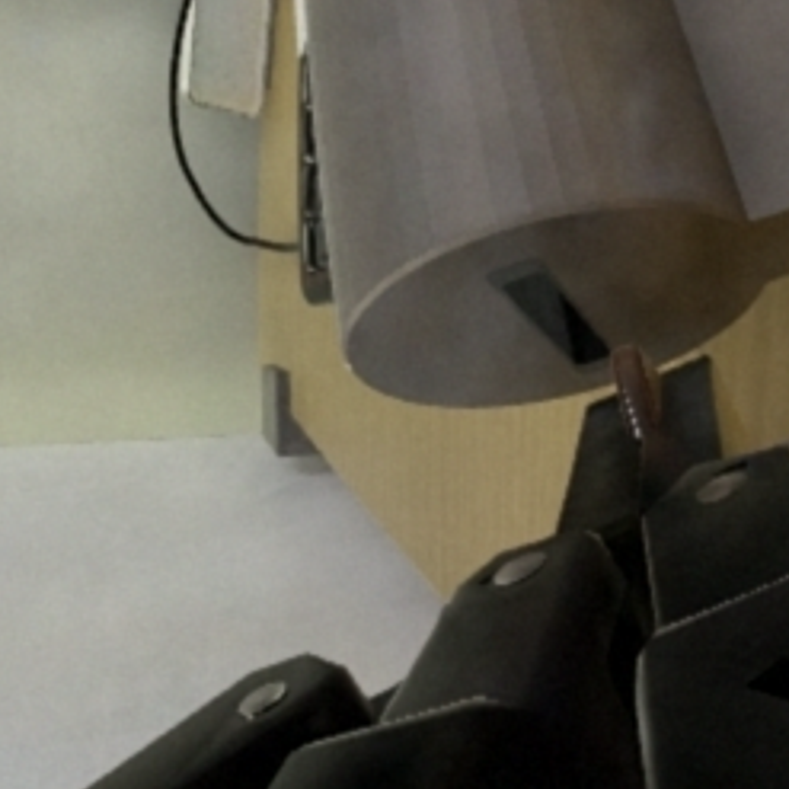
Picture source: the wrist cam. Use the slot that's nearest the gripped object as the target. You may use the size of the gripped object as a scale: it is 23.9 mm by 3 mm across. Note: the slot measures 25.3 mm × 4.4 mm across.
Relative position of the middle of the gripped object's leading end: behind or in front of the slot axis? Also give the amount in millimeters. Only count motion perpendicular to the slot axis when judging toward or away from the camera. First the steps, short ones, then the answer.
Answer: Leading end at [644, 373], slot at [562, 323]
Gap along the axis ≈ 6.4 mm
Pushed straight in, it lands at [629, 317]
Its miss has a component of 11.0 px away from the viewer
Scale that way ≈ 3.83 px/mm
Offset = 11.0 / 3.83 = 2.9 mm
Final answer: behind, 2.9 mm

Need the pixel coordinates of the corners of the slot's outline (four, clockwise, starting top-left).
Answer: [498, 285], [543, 270], [613, 354], [577, 366]

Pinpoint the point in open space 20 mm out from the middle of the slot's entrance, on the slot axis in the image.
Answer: [609, 511]

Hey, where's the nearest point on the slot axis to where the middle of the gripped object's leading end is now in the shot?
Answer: [576, 381]

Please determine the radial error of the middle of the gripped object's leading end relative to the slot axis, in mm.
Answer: 7.4 mm
